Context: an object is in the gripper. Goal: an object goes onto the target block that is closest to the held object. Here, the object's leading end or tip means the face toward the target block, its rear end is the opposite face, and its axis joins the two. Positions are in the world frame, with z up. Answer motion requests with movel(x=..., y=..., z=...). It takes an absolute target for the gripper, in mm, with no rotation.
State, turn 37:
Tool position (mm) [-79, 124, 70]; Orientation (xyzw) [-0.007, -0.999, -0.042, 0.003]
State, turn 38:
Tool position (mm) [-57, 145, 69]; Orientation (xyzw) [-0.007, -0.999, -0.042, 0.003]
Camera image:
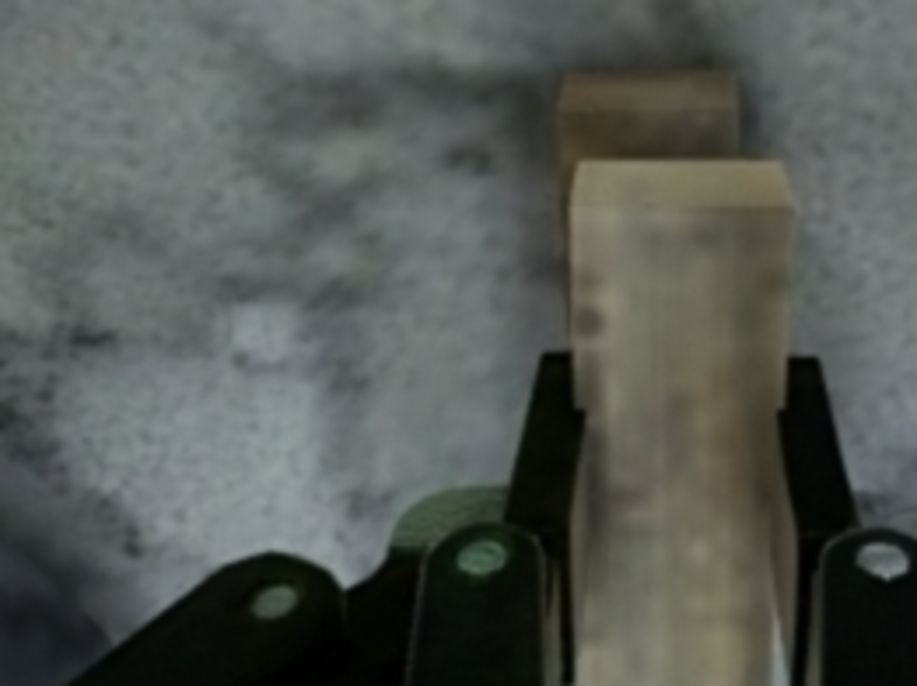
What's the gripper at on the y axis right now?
145
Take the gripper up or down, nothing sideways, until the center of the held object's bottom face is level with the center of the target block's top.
movel(x=-57, y=145, z=49)
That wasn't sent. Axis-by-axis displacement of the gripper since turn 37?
[22, 21, -1]
